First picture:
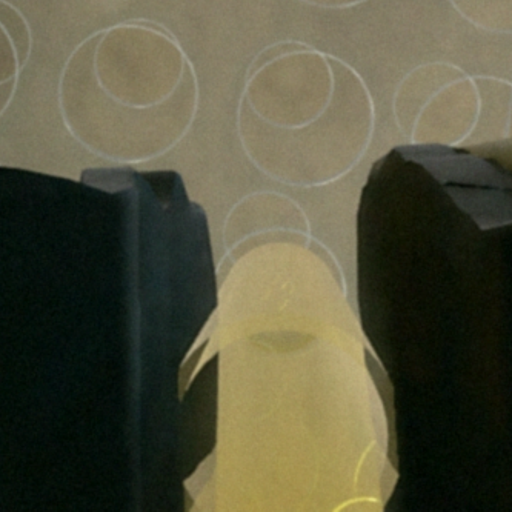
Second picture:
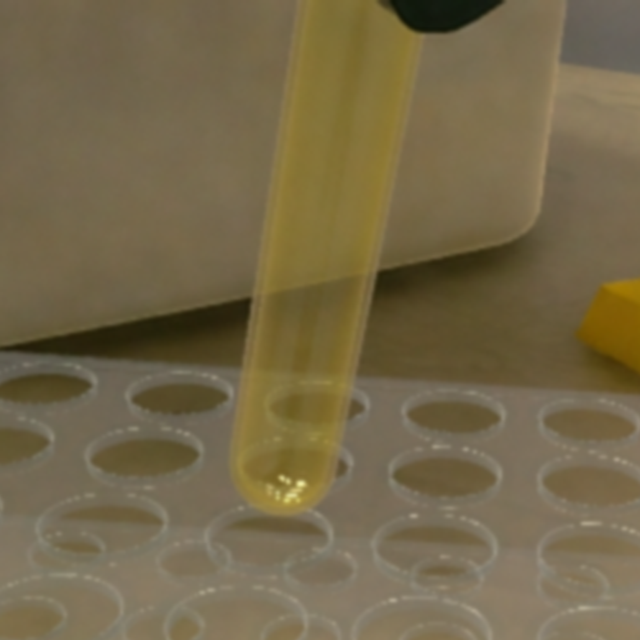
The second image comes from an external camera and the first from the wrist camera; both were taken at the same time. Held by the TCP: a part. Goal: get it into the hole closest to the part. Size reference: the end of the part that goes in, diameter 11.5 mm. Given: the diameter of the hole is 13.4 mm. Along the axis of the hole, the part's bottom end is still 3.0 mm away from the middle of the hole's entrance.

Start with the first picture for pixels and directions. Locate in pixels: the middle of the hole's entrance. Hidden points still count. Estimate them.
(278, 295)
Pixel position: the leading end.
(279, 296)
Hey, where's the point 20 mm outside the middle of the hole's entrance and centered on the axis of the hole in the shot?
(291, 357)
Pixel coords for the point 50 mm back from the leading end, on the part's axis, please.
(280, 365)
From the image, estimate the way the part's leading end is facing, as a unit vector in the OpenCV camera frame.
[-0.02, 0.07, 1.00]
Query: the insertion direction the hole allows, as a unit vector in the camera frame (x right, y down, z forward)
[-0.07, -0.12, 0.99]
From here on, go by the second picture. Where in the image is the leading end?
(274, 510)
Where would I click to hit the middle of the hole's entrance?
(269, 533)
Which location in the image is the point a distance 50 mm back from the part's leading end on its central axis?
(359, 31)
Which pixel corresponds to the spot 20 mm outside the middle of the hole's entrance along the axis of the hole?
(261, 365)
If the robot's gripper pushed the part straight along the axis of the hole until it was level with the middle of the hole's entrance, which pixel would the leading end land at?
(275, 533)
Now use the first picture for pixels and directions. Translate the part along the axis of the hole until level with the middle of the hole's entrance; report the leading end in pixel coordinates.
(278, 288)
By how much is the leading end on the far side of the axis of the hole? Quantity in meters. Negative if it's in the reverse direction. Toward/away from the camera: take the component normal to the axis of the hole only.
-0.0007
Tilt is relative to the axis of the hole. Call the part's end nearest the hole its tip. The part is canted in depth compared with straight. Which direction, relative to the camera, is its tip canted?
Away from the camera
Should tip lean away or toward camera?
toward
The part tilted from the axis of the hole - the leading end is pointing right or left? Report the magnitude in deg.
right, 1°
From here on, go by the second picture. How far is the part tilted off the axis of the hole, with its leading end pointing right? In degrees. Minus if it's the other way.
-11
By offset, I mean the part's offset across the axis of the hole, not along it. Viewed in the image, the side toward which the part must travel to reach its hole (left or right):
Left
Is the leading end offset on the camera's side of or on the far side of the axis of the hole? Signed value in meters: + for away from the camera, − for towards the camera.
0.0000
